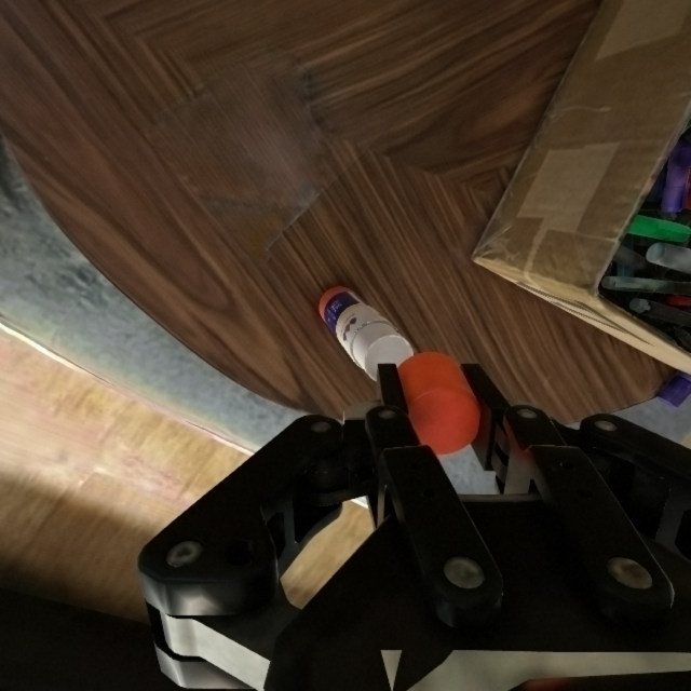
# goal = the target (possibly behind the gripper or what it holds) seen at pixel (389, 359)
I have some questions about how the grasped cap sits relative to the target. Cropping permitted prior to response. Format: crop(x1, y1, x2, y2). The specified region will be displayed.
crop(320, 250, 500, 430)
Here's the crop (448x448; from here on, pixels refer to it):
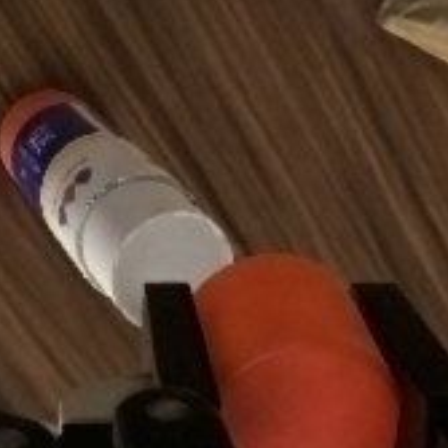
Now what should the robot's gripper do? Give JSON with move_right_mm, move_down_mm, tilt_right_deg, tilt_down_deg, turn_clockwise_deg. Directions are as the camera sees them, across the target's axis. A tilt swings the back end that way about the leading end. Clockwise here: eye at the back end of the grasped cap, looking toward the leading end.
{"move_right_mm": -0.2, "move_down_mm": 5.9, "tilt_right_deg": 13, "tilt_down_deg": -5, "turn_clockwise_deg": 0}
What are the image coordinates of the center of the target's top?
(172, 273)
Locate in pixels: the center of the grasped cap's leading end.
(266, 334)
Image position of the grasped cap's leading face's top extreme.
(274, 252)
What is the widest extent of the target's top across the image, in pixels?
130 px
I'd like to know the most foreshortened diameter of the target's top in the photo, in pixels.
113 px
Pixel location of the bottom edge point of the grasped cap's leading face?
(260, 410)
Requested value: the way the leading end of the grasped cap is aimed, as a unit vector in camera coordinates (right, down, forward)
[-0.03, -0.42, 0.91]
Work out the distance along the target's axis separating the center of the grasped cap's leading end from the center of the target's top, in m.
0.0404 m
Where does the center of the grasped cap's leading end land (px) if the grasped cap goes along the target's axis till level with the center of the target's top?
(174, 242)
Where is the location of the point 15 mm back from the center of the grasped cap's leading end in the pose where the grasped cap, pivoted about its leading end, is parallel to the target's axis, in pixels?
(312, 378)
